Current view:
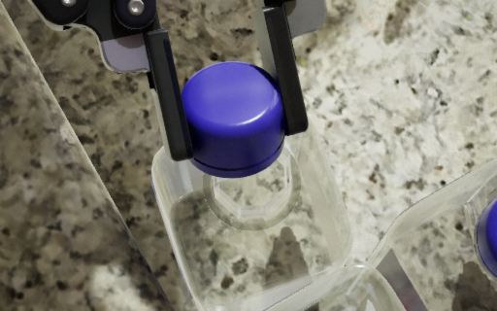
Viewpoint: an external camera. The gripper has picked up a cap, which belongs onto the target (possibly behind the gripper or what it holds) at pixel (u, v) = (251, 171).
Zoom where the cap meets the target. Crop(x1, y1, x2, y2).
crop(130, 10, 340, 220)
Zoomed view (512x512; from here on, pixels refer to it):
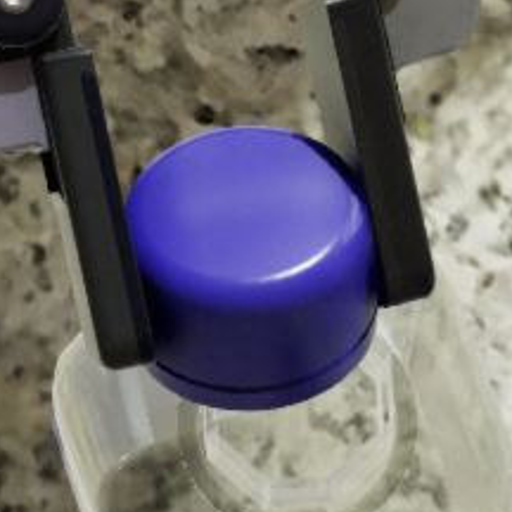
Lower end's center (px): x=253, y=316
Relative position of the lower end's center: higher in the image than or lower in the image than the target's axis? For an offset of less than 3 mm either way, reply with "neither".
Higher
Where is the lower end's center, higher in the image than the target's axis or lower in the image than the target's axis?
Higher
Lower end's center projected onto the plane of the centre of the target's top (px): x=254, y=333
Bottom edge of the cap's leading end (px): x=248, y=412
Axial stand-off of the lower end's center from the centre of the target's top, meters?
Can't tell exactly when looking along the axis: roughly 0.000 to 0.014 m. A look from the side would help.
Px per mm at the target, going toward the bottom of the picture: 7.8
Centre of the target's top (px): x=297, y=393
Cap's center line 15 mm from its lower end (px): x=246, y=232
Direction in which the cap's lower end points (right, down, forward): [0.05, 0.66, 0.75]
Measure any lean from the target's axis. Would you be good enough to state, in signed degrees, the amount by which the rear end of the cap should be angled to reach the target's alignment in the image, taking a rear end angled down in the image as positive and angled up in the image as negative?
+29°
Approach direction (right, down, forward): [0.00, 0.21, 0.98]
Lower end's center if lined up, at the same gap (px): x=297, y=378
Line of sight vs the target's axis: 11°
